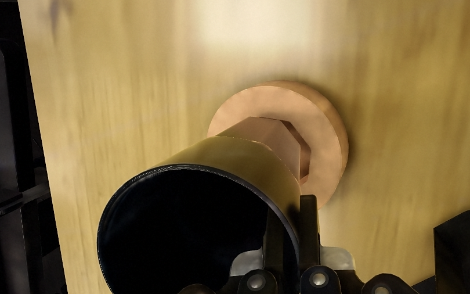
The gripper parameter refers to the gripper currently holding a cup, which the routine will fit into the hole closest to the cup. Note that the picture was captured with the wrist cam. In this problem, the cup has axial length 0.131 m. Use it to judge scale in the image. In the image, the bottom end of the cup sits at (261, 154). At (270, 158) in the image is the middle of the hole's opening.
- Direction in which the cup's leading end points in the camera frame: [0.14, -0.32, 0.94]
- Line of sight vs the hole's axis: 27 deg
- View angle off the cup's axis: 21 deg
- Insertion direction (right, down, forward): [0.30, -0.31, 0.90]
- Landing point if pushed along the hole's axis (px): (266, 150)
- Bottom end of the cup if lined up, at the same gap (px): (265, 162)
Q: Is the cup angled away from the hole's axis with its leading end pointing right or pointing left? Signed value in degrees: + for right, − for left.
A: -10
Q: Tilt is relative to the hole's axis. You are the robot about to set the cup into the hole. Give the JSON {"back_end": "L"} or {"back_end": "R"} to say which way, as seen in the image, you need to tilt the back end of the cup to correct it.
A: {"back_end": "L"}
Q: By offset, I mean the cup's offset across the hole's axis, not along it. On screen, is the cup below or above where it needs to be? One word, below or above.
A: above
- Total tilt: 10 deg
